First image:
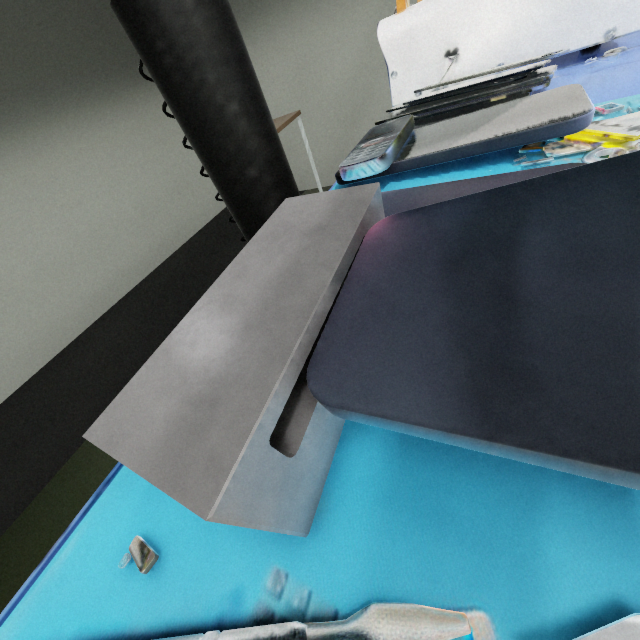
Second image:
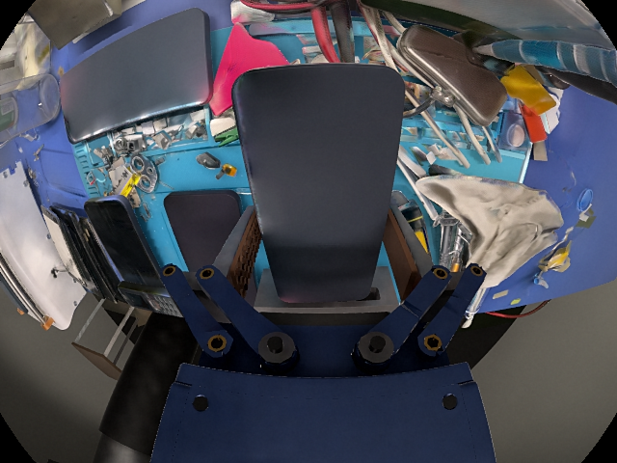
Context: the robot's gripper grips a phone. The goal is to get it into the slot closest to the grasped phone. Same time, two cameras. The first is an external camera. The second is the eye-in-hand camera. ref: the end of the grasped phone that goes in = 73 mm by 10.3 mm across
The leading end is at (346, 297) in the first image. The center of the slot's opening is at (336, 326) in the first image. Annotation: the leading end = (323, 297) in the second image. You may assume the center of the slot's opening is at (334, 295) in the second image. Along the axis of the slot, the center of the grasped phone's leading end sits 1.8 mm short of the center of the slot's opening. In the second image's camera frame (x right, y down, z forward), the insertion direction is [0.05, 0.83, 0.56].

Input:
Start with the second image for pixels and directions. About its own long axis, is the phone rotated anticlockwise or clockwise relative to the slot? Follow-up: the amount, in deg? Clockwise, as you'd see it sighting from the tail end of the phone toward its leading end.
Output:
anticlockwise, 1 deg

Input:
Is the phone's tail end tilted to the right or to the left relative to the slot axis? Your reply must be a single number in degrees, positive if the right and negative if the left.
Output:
0

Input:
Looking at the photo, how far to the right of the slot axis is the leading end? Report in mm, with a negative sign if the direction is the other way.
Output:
-8.5

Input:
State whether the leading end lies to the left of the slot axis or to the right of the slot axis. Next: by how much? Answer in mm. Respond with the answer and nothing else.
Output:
left, 8.5 mm

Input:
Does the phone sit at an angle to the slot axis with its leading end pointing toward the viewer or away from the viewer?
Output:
away

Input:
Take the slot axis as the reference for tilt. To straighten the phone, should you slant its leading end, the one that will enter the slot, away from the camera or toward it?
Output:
toward

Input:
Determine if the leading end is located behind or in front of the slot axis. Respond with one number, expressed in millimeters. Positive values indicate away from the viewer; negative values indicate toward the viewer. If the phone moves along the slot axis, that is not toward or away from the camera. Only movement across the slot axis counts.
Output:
-4.3

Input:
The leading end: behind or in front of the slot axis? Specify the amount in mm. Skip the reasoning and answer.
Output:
in front, 4.3 mm
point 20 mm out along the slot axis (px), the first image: (401, 332)
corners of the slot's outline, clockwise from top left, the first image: (365, 234), (372, 265), (293, 461), (267, 443)
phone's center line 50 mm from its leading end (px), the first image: (557, 281)
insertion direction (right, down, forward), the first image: [-0.87, -0.08, 0.48]
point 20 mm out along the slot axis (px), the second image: (334, 278)
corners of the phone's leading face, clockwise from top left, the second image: (286, 293), (360, 290), (362, 300), (285, 303)
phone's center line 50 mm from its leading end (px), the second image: (323, 258)
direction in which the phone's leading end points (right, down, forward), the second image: [0.06, 0.73, 0.68]
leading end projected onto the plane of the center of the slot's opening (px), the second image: (323, 298)
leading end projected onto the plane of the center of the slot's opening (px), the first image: (341, 297)
